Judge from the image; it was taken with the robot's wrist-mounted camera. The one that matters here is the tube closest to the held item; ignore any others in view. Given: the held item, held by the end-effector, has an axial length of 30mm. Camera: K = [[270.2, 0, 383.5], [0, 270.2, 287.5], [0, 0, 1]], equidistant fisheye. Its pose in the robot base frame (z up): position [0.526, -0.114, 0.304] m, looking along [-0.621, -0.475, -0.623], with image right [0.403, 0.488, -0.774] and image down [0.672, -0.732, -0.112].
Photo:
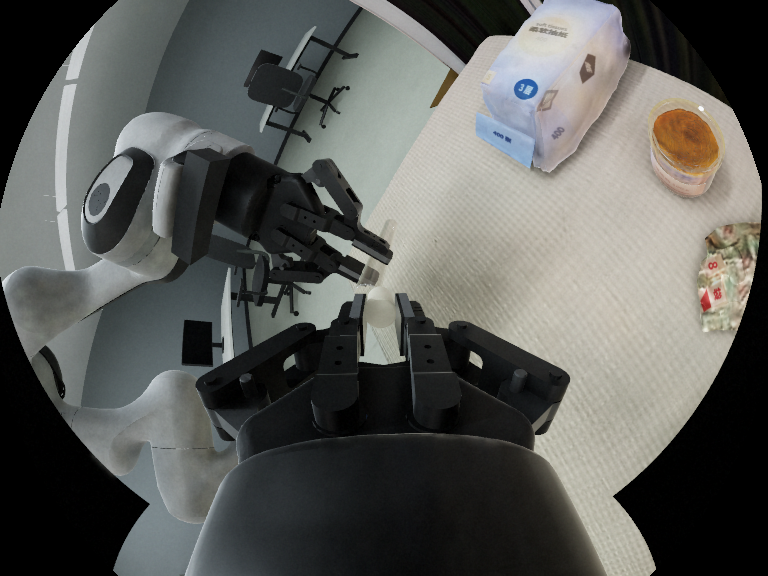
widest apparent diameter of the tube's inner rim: 23 px
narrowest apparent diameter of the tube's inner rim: 20 px
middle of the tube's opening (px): x=366, y=295

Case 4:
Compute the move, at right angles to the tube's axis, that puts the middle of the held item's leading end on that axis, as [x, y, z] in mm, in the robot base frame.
[-3.9, -13.0, 5.4]

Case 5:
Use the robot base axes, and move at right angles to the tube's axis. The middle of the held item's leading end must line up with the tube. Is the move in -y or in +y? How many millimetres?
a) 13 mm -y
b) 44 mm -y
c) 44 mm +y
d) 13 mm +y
a
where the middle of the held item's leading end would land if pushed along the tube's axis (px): x=382, y=287

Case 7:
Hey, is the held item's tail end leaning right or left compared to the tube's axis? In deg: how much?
right, 5°
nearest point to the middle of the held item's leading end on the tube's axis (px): x=362, y=305

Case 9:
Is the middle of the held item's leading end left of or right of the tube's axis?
right
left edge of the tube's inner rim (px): x=355, y=292
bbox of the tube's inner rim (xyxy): [354, 285, 377, 305]
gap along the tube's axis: 14 mm
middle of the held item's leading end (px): x=379, y=297
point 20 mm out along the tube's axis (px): x=361, y=310
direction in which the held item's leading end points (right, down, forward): [-0.03, -0.30, 0.95]

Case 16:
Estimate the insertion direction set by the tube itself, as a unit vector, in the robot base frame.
[-0.82, 0.00, -0.58]

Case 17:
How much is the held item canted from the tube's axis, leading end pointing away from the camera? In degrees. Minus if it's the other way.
+14

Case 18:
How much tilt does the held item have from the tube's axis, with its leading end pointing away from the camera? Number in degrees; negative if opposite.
+14

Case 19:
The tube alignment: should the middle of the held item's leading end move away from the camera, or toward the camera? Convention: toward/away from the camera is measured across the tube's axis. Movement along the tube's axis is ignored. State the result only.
away

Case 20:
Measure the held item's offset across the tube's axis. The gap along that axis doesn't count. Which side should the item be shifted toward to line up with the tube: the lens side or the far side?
the far side
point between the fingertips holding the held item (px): x=381, y=313
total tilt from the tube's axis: 14°
